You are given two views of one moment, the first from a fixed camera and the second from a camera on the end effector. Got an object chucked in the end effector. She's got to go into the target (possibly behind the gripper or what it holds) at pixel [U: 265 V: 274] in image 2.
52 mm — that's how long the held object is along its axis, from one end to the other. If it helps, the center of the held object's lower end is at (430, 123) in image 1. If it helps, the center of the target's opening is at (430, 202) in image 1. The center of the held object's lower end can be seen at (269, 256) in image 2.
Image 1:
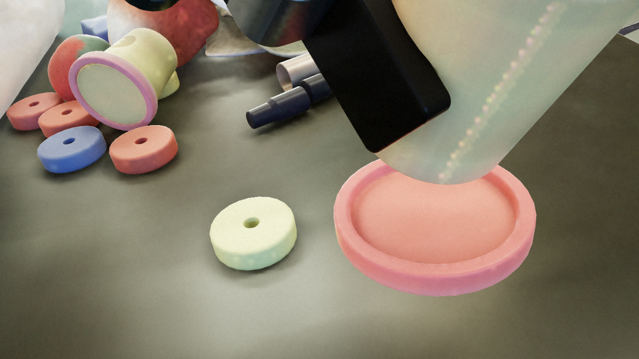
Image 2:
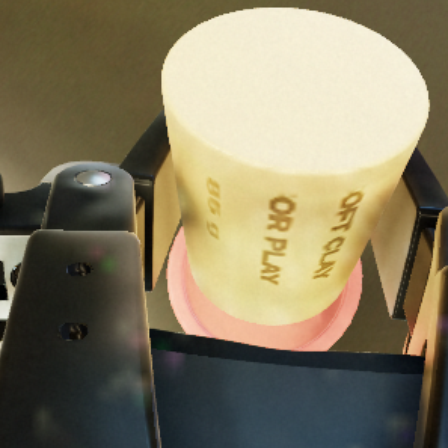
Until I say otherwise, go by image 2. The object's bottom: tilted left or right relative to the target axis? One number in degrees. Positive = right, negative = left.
-3

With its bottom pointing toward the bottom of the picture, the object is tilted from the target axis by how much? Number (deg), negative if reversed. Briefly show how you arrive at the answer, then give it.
Bottom at (269, 256)
50 mm back along its center line: (296, 85)
If it were straight, that would be at (284, 186)
The difference has a component of 112.3 px toward the top of the picture
At about 5.67 px/mm, that's 112.3 / 5.67 = 19.8 mm
Its top leans asin(19.8 / 50) = 23° that way, so its bottom points toward the bottom of the picture
Answer: 23

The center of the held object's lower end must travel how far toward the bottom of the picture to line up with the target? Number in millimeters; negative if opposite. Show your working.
Bottom at (269, 256), target at (265, 274)
Gap along the axis ≈ 25.4 mm
Pushed straight in, it lands at (265, 275)
Its miss has a component of 1.0 px toward the bottom of the picture
Scale that way ≈ 3.54 px/mm
Offset = 1.0 / 3.54 = 0.3 mm
Answer: -0.3
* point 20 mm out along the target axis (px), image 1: (431, 141)
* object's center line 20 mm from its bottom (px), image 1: (459, 61)
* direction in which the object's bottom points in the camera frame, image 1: [-0.13, 0.57, 0.82]
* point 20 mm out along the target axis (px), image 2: (268, 259)
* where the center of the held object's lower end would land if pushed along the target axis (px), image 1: (429, 202)

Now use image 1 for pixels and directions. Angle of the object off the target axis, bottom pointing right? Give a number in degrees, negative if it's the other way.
-17

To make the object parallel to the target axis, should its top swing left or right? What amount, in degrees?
17 degrees left
